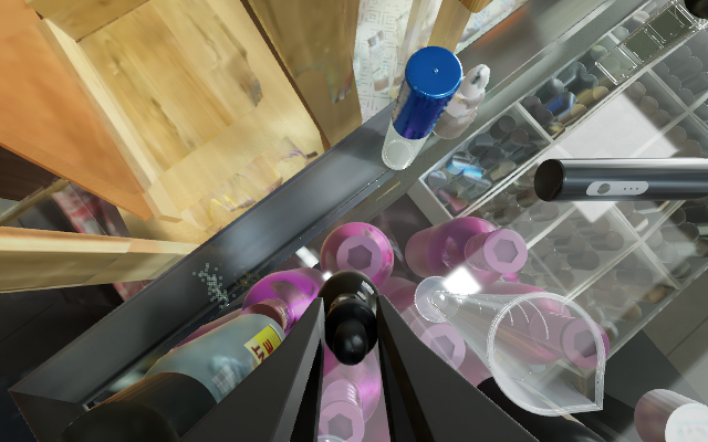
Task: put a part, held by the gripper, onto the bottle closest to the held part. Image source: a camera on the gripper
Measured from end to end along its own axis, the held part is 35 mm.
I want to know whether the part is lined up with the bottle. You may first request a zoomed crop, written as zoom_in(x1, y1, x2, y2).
zoom_in(310, 260, 430, 380)
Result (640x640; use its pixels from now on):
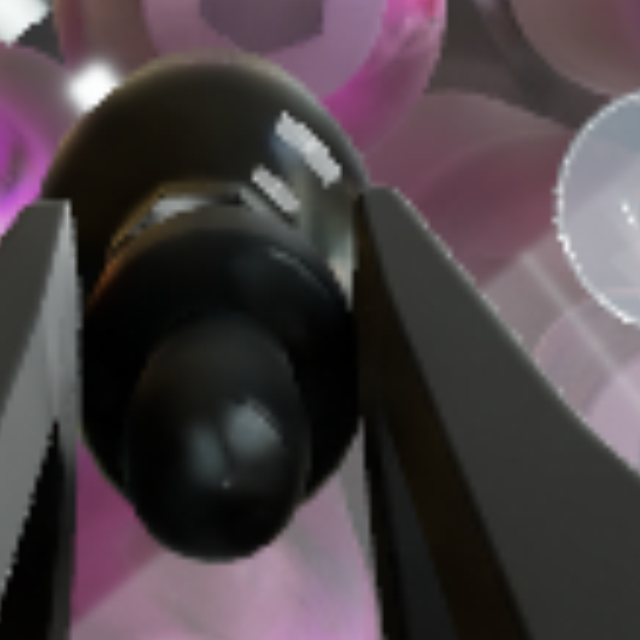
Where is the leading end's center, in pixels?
(219, 340)
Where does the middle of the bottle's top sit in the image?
(201, 295)
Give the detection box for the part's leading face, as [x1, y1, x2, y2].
[85, 203, 353, 481]
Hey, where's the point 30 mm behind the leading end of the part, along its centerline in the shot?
(215, 461)
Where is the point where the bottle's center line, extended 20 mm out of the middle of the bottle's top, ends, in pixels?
(197, 355)
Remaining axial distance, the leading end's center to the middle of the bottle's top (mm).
Can't tell exactly from nearly end-on: roughly 0 to 13 mm. A side view would help.
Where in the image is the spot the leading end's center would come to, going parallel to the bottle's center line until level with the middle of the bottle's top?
(219, 334)
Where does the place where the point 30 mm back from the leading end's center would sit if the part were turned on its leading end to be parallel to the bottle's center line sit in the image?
(217, 458)
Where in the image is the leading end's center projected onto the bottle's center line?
(201, 300)
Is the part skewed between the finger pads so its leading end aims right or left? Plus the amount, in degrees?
Right, 1°
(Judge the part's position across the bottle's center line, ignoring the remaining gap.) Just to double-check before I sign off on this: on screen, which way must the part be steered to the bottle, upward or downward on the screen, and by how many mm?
Upward, 3.2 mm
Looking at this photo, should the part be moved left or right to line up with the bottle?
It should be moved left.
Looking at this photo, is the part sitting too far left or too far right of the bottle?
It's sitting too far right.
